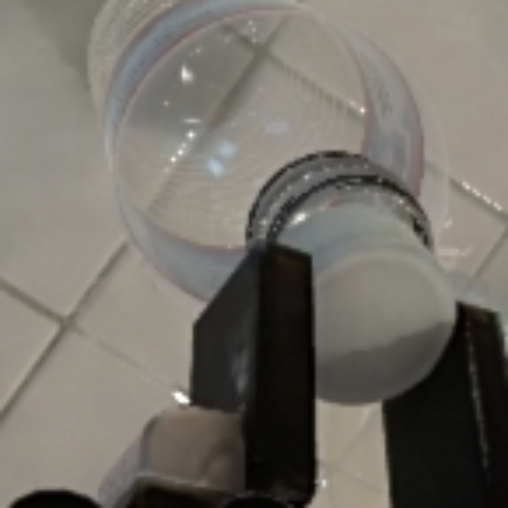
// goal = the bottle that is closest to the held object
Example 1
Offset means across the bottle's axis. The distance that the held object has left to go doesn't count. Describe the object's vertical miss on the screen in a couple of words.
Too far down

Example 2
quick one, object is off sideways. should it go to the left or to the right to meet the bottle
to the right

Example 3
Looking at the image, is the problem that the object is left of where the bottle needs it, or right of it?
It's left of it.

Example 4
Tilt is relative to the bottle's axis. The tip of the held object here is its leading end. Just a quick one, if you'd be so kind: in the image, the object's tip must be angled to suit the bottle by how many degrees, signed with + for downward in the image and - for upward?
+4.8°

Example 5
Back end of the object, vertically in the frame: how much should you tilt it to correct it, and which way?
4.8°, up

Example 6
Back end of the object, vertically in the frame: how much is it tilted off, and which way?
4.8°, down
